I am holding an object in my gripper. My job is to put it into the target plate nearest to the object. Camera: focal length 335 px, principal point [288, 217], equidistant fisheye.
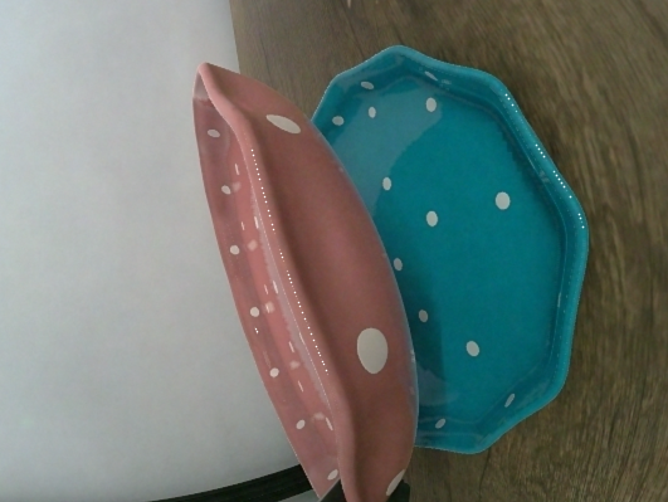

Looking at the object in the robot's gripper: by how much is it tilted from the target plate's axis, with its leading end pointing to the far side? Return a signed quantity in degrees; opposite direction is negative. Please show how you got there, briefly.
Leading end at [299, 291]
20 mm back along its center line: [257, 305]
If it were straight, that would be at [257, 300]
The difference has a component of 1.8 px to the far side
At about 0.6 px/mm, that's 1.8 / 0.6 = 3.0 mm
Its tail end leans asin(3.0 / 20) = 9° that way, so its leading end points to the near side
So: -9
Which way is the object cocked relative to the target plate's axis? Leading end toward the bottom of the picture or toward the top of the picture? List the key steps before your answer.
Leading end at [299, 291]
20 mm back along its center line: [257, 305]
If it were straight, that would be at [257, 300]
The difference has a component of 5.2 px toward the bottom of the picture
At about 2.29 px/mm, that's 5.2 / 2.29 = 2.3 mm
Its tail end leans asin(2.3 / 20) = 7° that way, so its leading end points toward the top of the picture
So: Up
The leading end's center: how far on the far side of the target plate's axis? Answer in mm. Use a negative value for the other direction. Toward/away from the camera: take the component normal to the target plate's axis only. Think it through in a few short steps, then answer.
Leading end at [299, 291], target plate at [377, 263]
Gap along the axis ≈ 39.2 mm
Pushed straight in, it lands at [370, 275]
Its miss has a component of 9.7 px to the far side
Scale that way ≈ 1.17 px/mm
Offset = 9.7 / 1.17 = 8.3 mm
So: +8.3
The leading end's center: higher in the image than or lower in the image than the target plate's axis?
Lower
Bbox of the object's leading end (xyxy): [243, 91, 421, 470]
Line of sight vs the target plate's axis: 54°
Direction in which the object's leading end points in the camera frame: [0.93, -0.26, 0.27]
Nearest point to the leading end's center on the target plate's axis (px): [304, 279]
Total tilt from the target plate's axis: 11°
